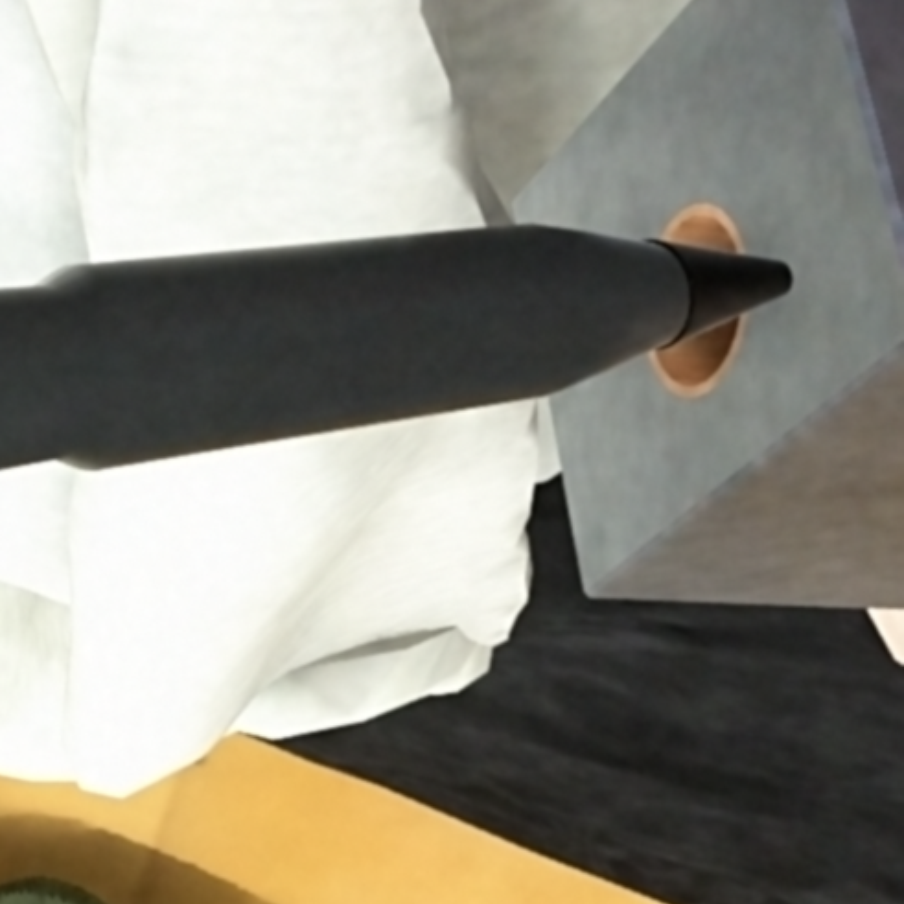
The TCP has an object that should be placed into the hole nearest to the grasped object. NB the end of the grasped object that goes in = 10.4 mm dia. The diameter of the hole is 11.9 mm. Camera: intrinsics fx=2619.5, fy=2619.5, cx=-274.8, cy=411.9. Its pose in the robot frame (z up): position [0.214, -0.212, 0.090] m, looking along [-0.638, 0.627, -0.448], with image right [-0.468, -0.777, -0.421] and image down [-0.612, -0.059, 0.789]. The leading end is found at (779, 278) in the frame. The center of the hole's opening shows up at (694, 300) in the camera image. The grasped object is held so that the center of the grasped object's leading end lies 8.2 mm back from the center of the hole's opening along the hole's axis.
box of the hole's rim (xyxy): [648, 214, 742, 386]
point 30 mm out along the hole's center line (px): (285, 275)
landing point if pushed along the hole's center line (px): (903, 286)
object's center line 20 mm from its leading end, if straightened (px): (468, 258)
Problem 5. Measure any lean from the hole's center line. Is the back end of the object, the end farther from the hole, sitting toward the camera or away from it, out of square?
Toward the camera
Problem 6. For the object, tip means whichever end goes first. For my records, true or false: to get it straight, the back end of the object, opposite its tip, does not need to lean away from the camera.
False
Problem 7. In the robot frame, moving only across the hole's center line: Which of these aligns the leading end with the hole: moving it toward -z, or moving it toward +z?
-z
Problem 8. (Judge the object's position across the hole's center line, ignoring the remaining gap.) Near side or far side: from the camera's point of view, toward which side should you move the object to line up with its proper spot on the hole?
Far side
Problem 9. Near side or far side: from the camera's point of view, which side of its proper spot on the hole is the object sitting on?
Near side
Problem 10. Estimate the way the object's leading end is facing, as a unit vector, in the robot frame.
[-0.61, -0.45, -0.65]
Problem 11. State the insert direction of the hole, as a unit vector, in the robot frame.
[-0.60, -0.66, -0.45]
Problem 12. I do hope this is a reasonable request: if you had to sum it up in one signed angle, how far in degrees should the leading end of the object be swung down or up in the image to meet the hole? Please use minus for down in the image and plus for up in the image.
-8°
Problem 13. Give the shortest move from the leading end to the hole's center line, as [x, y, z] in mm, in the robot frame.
[-12.8, 17.7, -8.7]
